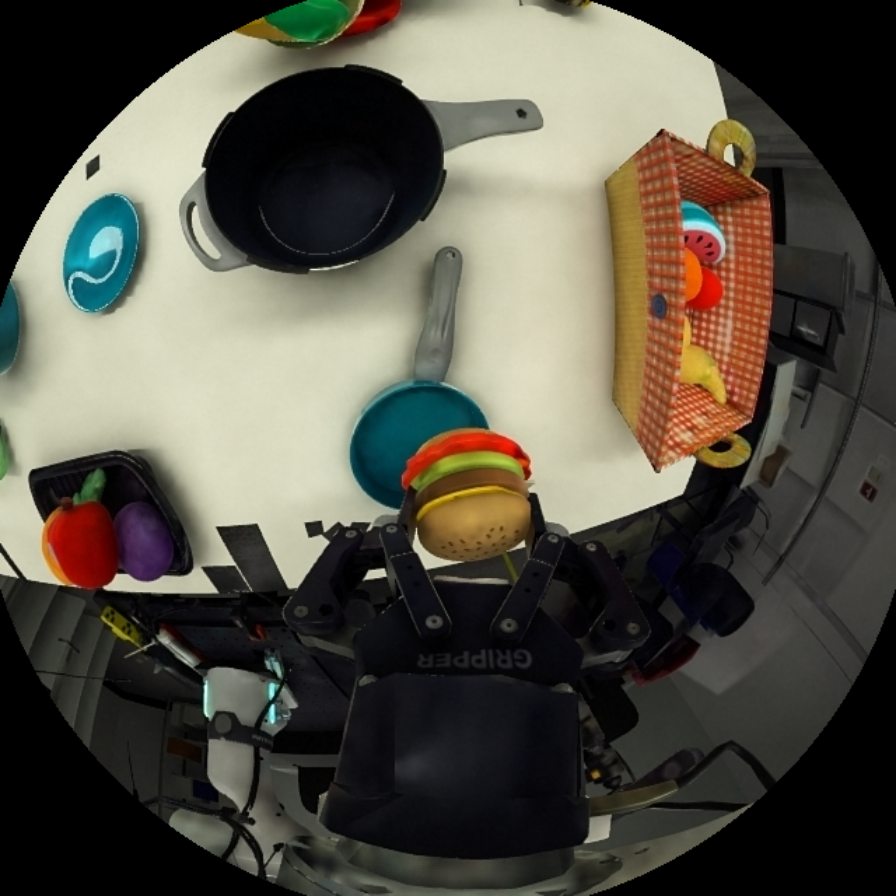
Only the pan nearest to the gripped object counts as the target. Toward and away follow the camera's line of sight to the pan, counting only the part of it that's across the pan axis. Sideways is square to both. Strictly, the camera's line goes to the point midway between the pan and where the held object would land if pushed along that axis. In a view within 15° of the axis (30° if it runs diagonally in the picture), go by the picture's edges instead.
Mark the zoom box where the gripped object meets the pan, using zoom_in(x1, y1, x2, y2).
zoom_in(250, 190, 640, 580)
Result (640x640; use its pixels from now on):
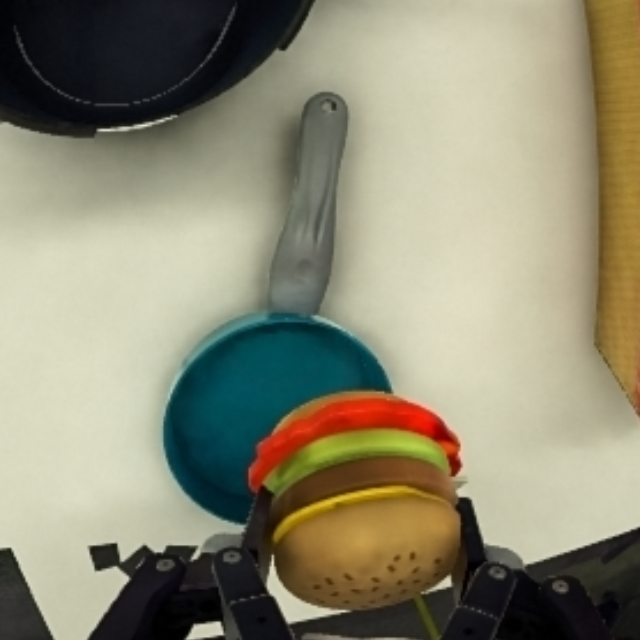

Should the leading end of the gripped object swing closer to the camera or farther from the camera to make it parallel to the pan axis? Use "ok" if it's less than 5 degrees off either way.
Farther

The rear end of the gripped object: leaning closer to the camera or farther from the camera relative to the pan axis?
Farther

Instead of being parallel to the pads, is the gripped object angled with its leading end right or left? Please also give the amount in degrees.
Left, 13 degrees

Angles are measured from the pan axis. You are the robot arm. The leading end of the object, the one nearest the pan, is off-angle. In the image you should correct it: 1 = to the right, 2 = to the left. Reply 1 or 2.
2

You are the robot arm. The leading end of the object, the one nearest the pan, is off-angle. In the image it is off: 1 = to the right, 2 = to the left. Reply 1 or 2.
1

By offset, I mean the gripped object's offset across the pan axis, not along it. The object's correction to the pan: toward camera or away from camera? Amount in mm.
Away from camera, 16 mm.

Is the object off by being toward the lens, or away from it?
Toward the lens, 16 mm.

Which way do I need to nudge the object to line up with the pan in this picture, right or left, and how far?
Left, 24 mm

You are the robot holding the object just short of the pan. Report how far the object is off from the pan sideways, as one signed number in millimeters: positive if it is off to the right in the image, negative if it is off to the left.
+24 mm

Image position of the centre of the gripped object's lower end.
[346, 436]

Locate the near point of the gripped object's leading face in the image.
[321, 393]

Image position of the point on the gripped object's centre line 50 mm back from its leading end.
[369, 556]

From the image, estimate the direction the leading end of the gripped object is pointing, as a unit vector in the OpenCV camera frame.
[-0.14, -0.80, 0.59]

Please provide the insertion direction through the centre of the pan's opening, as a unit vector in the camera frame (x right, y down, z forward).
[-0.25, -0.47, 0.84]

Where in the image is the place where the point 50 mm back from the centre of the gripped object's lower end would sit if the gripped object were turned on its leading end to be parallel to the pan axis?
[391, 515]

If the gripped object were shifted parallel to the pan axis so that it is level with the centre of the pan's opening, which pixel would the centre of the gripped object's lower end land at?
[316, 386]
